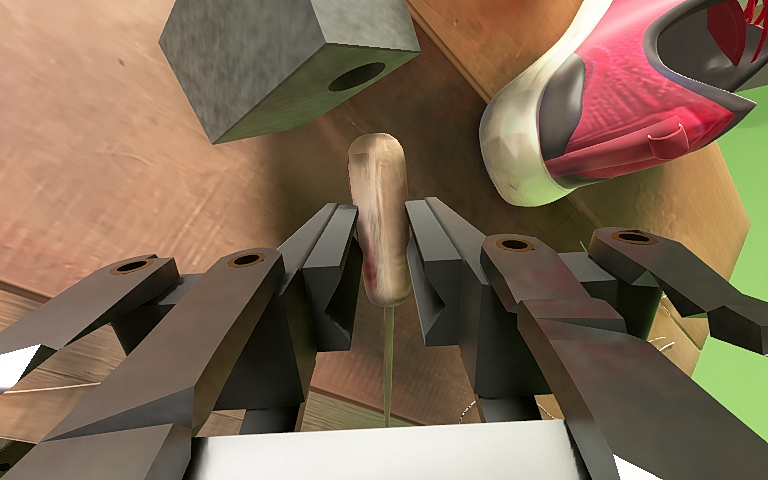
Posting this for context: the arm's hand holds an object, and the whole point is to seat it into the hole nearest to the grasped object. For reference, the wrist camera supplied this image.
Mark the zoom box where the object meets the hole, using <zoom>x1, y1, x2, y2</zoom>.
<zoom>210, 0, 600, 390</zoom>
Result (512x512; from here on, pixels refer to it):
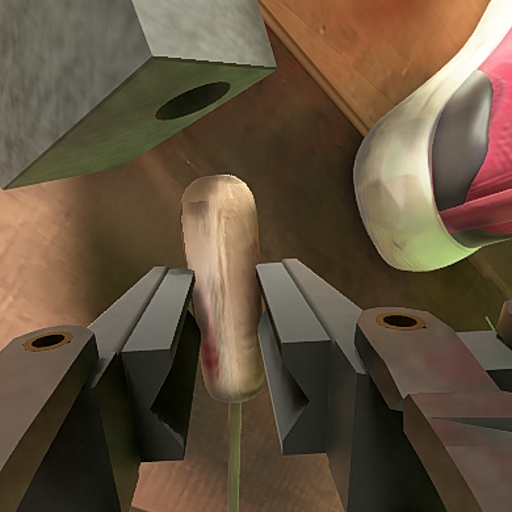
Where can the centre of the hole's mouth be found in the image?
(192, 102)
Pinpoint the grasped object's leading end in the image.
(214, 175)
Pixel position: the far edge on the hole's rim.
(196, 111)
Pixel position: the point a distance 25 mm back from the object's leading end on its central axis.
(223, 264)
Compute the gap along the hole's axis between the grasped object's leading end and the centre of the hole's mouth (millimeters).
22.6
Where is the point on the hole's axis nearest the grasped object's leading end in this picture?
(219, 177)
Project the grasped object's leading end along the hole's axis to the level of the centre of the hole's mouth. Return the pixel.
(182, 88)
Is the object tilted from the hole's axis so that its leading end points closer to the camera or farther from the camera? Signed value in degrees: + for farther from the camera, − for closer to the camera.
-2
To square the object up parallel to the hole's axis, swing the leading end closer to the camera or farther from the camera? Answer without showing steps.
Farther
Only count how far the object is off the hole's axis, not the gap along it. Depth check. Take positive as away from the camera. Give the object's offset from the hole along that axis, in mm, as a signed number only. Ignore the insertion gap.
-15.3
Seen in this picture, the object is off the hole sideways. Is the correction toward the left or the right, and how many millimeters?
Toward the right, 1.3 mm
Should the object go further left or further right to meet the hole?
right
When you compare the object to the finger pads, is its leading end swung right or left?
Left
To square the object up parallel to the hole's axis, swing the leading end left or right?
Left
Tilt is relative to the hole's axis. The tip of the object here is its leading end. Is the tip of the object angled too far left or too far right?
Too far right
